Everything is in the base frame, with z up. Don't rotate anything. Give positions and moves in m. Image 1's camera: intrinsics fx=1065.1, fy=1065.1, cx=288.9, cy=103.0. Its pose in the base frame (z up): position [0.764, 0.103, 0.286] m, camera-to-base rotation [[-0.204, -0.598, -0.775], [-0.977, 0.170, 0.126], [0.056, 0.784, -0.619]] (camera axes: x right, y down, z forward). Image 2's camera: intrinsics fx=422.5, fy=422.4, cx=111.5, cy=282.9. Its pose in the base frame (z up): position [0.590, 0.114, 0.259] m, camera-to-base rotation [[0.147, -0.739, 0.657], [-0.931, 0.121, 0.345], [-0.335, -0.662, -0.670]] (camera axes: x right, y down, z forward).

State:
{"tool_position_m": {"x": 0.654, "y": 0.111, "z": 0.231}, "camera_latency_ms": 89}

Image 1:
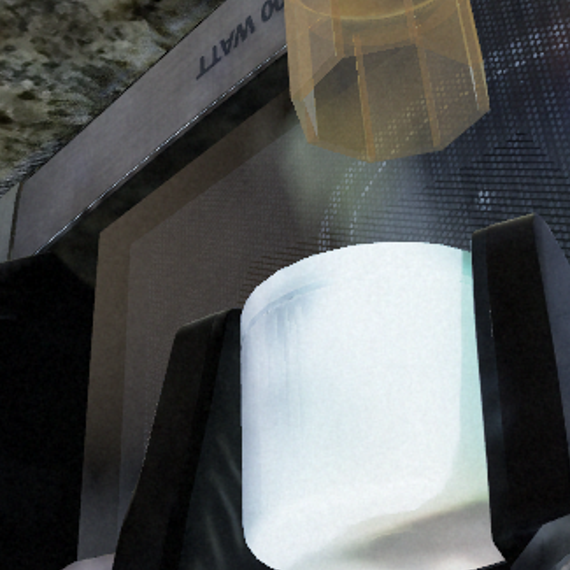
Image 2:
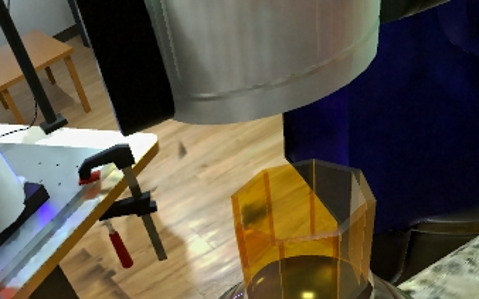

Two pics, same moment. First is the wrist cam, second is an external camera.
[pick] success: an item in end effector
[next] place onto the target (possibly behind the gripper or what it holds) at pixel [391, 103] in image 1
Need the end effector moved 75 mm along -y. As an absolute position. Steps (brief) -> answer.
Now at {"x": 0.654, "y": 0.111, "z": 0.231}
Move by {"x": 0.000, "y": -0.075, "z": 0.000}
x: 0.654 + 0.000 = 0.654
y: 0.111 - 0.075 = 0.036
z: 0.231 + 0.000 = 0.231
Answer: {"x": 0.654, "y": 0.036, "z": 0.231}
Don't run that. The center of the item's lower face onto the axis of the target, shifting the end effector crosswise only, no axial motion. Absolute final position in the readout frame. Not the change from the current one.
{"x": 0.656, "y": 0.106, "z": 0.231}
